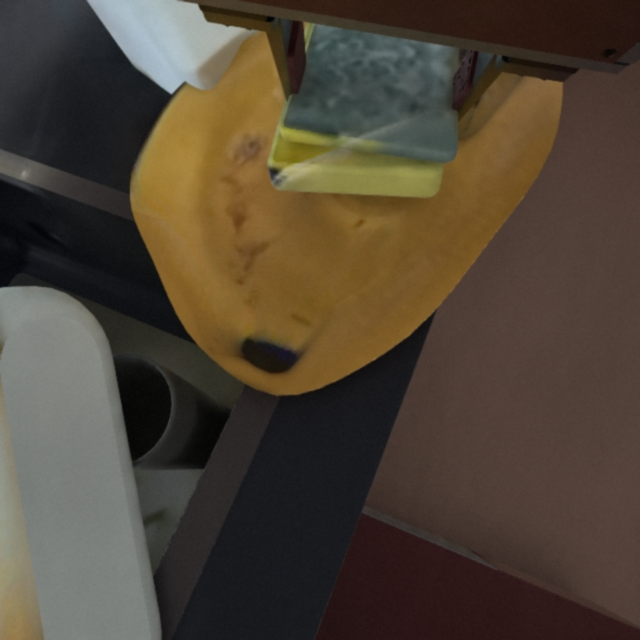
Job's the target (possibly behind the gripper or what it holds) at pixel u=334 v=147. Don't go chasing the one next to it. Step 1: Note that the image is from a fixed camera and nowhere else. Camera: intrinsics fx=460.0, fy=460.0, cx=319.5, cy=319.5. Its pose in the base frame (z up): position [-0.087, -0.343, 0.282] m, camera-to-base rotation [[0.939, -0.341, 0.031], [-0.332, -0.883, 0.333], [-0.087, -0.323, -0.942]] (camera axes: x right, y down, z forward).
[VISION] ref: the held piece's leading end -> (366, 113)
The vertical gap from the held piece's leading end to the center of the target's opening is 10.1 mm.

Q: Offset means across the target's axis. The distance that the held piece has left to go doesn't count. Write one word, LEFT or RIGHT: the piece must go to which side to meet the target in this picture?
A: LEFT
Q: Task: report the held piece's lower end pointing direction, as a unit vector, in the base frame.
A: [-0.07, -0.15, -0.99]
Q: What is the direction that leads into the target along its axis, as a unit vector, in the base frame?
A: [0.00, 0.00, -1.00]
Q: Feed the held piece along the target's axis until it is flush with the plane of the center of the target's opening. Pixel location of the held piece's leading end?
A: (366, 127)
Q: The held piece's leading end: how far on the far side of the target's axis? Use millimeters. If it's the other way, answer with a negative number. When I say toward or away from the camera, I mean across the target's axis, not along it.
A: 12.6
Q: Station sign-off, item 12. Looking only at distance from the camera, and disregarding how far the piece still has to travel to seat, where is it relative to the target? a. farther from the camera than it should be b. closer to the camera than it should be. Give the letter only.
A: a
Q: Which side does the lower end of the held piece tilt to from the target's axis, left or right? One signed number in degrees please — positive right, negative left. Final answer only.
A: -1
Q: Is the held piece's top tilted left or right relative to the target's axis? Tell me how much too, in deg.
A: Right, 1°
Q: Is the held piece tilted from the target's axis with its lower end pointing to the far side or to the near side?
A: Near side
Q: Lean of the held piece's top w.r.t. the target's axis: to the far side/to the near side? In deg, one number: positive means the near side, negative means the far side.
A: -9
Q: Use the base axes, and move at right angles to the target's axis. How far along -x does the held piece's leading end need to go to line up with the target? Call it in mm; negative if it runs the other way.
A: 21.6
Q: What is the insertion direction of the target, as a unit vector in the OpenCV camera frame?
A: [0.09, 0.32, 0.94]
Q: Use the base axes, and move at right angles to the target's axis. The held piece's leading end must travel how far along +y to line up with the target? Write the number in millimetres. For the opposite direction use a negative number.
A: -5.8
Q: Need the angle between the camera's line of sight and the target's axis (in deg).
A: 40°
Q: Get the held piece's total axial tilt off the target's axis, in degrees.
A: 10°
